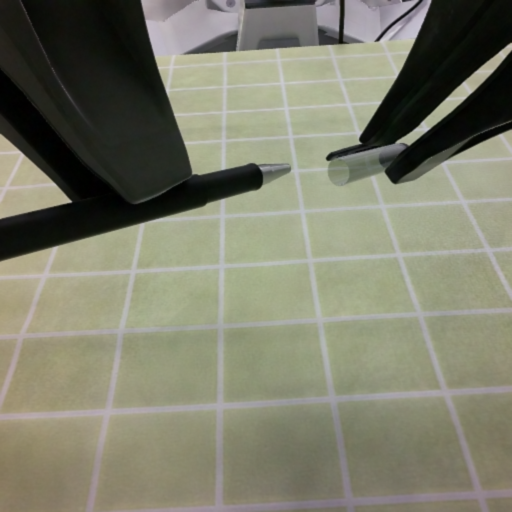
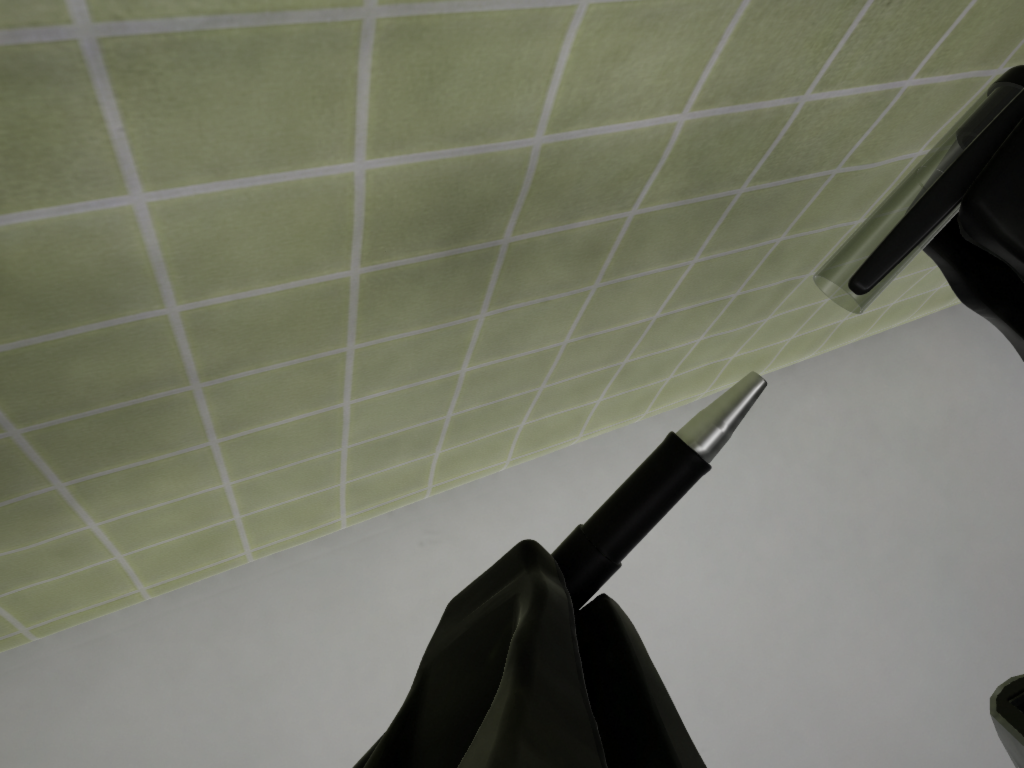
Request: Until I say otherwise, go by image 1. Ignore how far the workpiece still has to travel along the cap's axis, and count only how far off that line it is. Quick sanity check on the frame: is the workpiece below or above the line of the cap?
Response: Above
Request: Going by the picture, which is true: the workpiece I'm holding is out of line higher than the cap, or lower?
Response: higher
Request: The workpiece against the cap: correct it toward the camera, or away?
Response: toward the camera
